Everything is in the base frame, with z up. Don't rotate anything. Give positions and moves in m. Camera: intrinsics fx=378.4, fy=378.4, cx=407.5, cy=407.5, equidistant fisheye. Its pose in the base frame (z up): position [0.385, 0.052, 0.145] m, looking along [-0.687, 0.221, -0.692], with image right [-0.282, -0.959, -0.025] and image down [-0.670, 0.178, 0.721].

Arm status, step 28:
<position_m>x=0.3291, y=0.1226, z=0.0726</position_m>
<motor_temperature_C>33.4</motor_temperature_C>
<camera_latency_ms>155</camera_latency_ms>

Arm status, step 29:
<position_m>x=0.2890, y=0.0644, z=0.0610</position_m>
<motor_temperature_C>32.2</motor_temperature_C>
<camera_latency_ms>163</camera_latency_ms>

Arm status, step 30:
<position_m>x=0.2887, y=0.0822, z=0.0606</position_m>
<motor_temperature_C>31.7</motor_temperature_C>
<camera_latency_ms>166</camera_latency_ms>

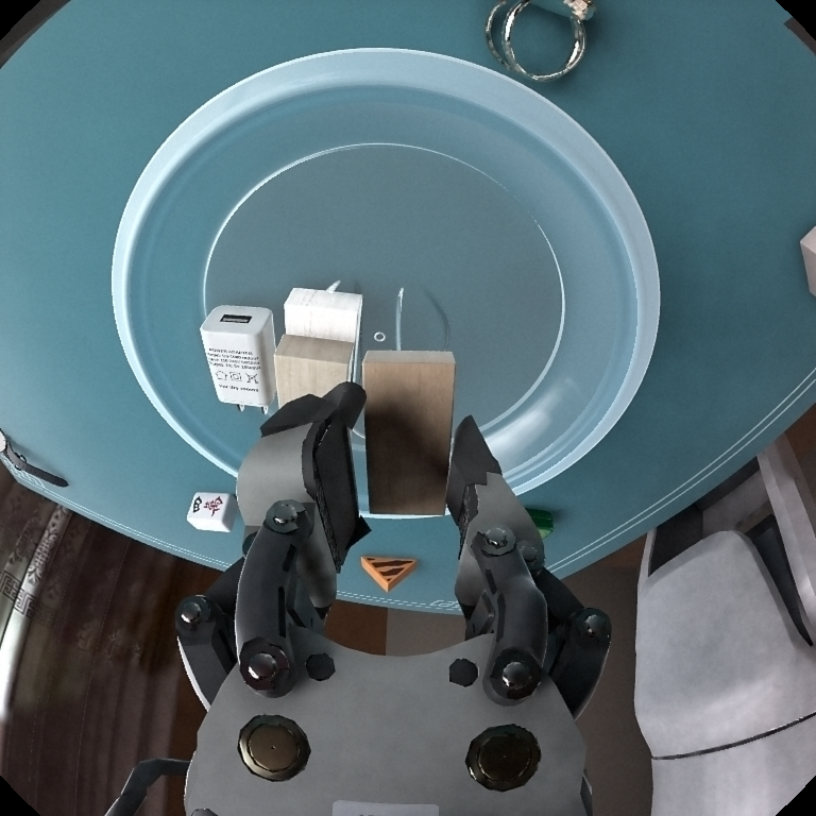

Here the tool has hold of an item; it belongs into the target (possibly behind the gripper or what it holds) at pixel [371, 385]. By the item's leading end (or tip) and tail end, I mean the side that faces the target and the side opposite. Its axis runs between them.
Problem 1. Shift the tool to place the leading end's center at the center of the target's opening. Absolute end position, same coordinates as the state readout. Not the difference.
x=0.2993, y=0.0944, z=0.0446
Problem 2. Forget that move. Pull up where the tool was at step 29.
x=0.2890, y=0.0644, z=0.0610
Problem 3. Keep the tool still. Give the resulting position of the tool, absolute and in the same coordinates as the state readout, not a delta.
x=0.2887, y=0.0822, z=0.0606
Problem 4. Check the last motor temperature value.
31.7 C
